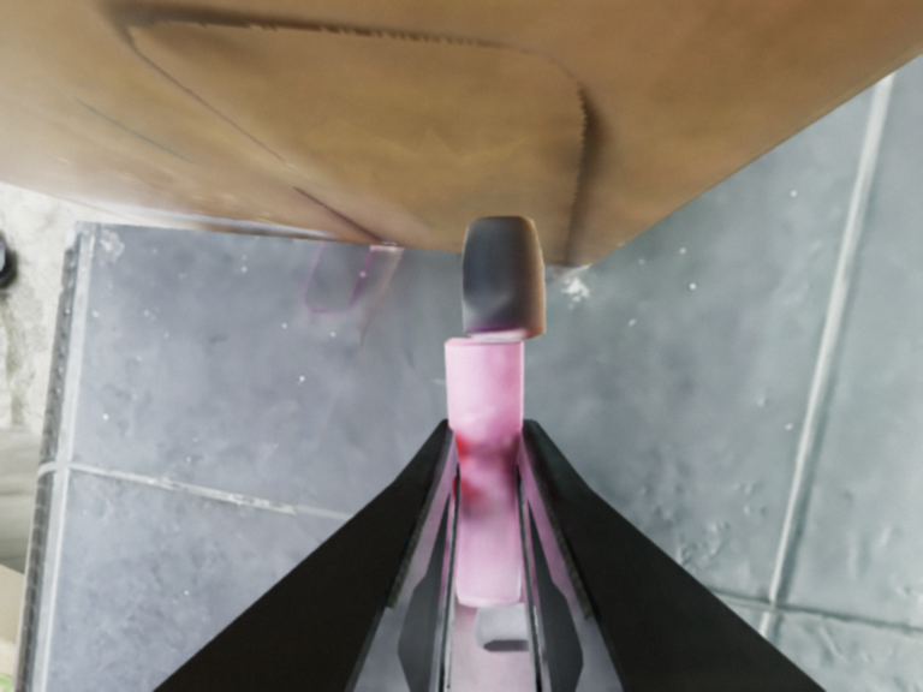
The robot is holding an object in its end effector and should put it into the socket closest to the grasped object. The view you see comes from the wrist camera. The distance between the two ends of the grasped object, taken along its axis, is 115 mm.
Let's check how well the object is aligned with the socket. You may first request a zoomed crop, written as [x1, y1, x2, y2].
[320, 322, 690, 692]
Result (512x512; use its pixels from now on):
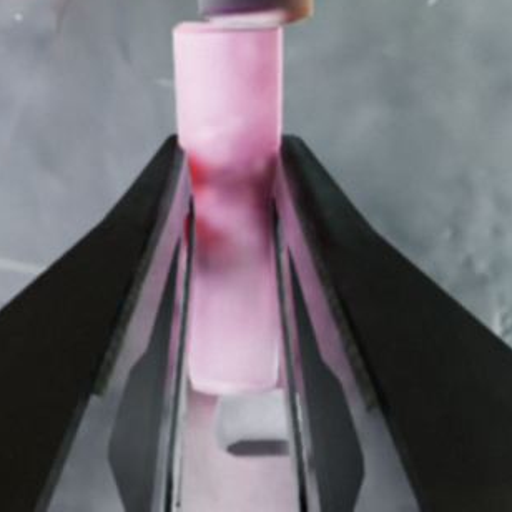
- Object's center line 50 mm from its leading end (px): (229, 191)
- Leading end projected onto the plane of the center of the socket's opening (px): (234, 384)

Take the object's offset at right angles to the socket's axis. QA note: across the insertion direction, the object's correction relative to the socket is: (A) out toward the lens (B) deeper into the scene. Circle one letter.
A

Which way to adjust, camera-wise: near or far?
Near.

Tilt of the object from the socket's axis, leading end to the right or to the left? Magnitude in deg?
Left, 5 deg
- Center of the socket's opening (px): (260, 421)
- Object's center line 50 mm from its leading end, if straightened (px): (213, 236)
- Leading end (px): (233, 373)
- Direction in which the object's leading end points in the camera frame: [0.04, 0.96, 0.29]

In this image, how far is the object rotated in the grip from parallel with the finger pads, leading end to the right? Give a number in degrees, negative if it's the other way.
0

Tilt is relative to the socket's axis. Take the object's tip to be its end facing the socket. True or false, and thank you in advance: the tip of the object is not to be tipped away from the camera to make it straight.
False

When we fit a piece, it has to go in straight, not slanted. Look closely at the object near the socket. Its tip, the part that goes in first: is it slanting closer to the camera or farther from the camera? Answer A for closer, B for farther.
A
